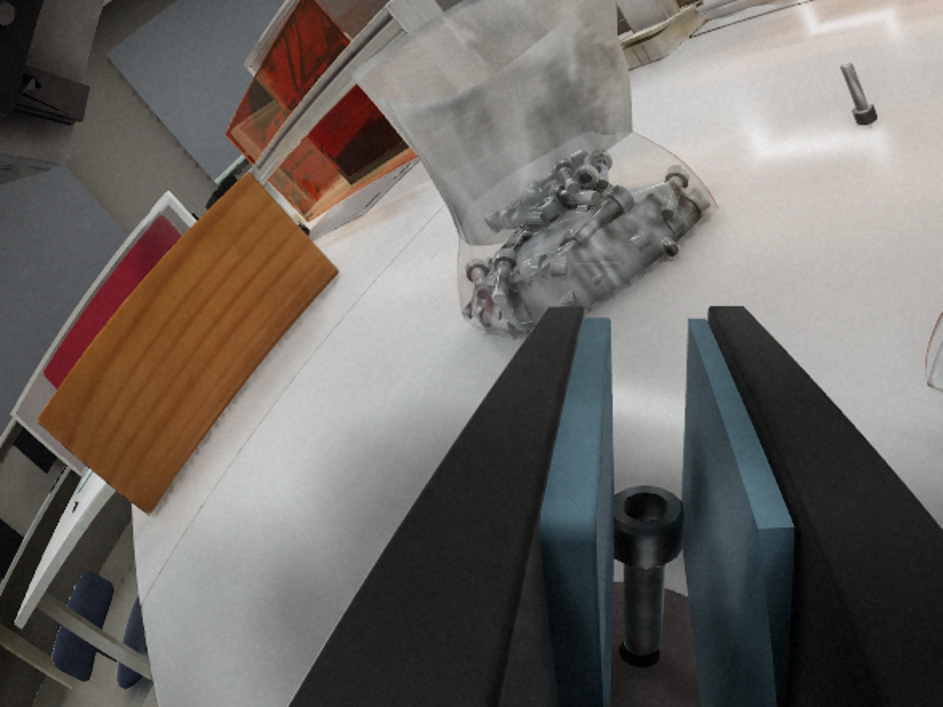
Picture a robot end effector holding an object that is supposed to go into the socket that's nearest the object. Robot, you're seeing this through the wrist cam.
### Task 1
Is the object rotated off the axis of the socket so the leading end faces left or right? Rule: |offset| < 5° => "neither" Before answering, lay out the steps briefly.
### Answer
Leading end at [642, 643]
20 mm back along its center line: [644, 543]
If it were straight, that would be at [669, 534]
The difference has a component of 21.3 px left
At about 7.82 px/mm, that's 21.3 / 7.82 = 2.7 mm
Its tail end leans asin(2.7 / 20) = 8° that way, so its leading end points right
Final answer: right
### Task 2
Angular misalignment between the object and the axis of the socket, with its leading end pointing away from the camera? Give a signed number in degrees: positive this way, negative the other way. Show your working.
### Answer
If it were straight, the object would be seen about 47° from end-on
It's seen about 39° from end-on
Its tail end leans 47 - 39 = 8° towards the camera, so its leading end points away from the camera
Final answer: 8
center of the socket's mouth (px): [639, 652]
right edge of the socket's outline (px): [660, 657]
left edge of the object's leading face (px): [623, 640]
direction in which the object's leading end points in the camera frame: [0.02, 0.89, 0.45]
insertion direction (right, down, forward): [-0.15, 0.93, 0.35]
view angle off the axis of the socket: 46°
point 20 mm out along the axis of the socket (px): [665, 547]
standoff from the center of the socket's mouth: 2.3 mm
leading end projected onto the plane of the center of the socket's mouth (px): [639, 653]
